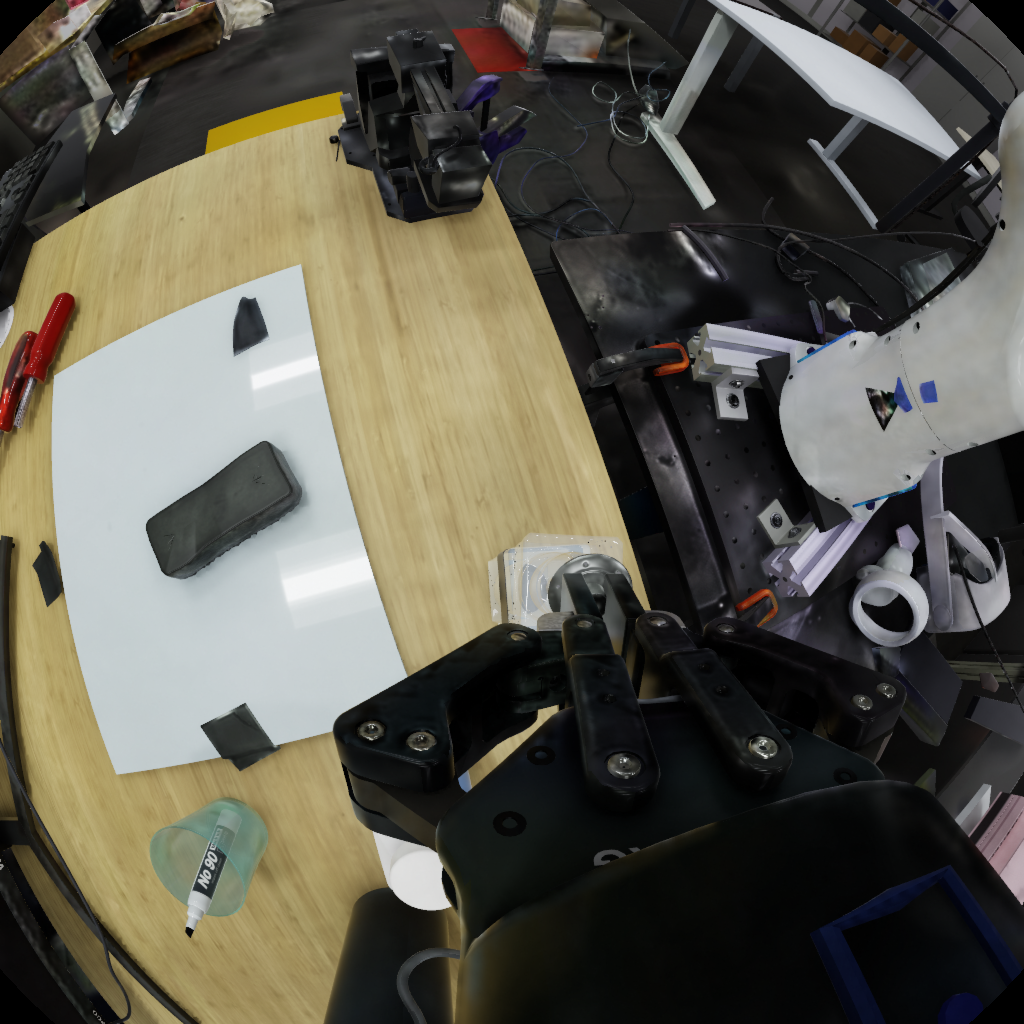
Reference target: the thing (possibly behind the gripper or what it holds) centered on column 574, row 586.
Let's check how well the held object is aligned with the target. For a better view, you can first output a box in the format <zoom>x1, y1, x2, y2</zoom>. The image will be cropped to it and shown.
<zoom>440, 480, 660, 700</zoom>
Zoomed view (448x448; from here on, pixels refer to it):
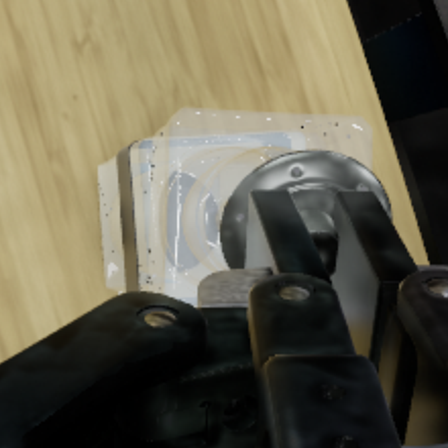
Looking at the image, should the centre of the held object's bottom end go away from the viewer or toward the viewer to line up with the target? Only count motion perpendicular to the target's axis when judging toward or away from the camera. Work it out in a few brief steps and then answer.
Leading end at (306, 228), target at (274, 217)
Gap along the axis ≈ 34.5 mm
Pushed straight on, it lands at (258, 229)
Its miss has a component of 16.5 px toward the viewer
Scale that way ≈ 4.47 px/mm
Offset = 16.5 / 4.47 = 3.7 mm
So: away
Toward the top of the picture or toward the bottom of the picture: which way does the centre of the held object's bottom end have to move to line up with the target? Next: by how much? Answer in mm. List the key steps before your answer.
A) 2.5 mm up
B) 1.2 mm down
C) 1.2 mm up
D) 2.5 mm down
Leading end at (306, 228), target at (274, 217)
Gap along the axis ≈ 34.5 mm
Pushed straight on, it lands at (258, 229)
Its miss has a component of 11.5 px toward the bottom of the picture
Scale that way ≈ 4.62 px/mm
Offset = 11.5 / 4.62 = 2.5 mm
So: A
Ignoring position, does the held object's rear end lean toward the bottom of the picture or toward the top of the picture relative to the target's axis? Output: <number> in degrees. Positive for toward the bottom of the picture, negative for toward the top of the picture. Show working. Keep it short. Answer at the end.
Leading end at (306, 228)
10 mm back along its center line: (315, 256)
If it were straight, that would be at (324, 228)
The difference has a component of 27.8 px toward the bottom of the picture
At about 5.82 px/mm, that's 27.8 / 5.82 = 4.8 mm
Its rear end leans asin(4.8 / 10) = 29° that way, so its leading end points toward the top of the picture
So: 29
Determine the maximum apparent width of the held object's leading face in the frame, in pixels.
174
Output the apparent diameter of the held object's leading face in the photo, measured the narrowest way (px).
149
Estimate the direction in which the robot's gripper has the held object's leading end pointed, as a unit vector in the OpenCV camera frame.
[0.00, -0.32, 0.95]
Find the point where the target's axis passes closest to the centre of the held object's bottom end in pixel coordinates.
(325, 214)
